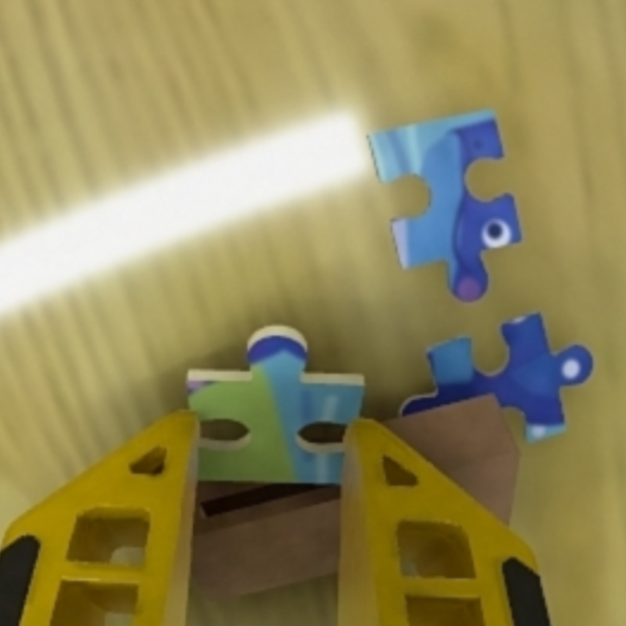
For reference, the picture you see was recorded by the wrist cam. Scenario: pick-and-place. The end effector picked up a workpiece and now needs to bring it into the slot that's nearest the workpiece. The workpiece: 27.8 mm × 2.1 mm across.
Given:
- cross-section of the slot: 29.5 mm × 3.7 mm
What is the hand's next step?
Tilt the workpiece's tail end 12° left and 4° away from the camera, pivoting on its leading end. Roll it 11° counterclockwise, as seen from its tail end. Then push it straight in.

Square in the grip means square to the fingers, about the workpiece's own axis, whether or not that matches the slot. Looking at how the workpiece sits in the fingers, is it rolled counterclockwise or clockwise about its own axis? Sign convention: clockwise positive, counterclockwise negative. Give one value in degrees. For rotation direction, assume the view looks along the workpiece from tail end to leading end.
0

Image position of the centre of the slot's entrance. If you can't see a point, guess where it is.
(273, 491)

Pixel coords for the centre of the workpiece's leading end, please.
(271, 477)

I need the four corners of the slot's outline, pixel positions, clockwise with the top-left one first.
(199, 502), (345, 465), (350, 480), (201, 518)

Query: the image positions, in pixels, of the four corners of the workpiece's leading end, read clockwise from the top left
(197, 470), (344, 475), (345, 484), (196, 480)

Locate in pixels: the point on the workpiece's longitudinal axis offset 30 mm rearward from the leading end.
(276, 373)

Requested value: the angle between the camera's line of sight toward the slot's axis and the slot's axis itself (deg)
33°

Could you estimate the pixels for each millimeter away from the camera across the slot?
4.4

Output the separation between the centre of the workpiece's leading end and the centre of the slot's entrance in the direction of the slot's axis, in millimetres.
4.8 mm

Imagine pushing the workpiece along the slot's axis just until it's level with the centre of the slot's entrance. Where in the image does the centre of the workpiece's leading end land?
(275, 490)
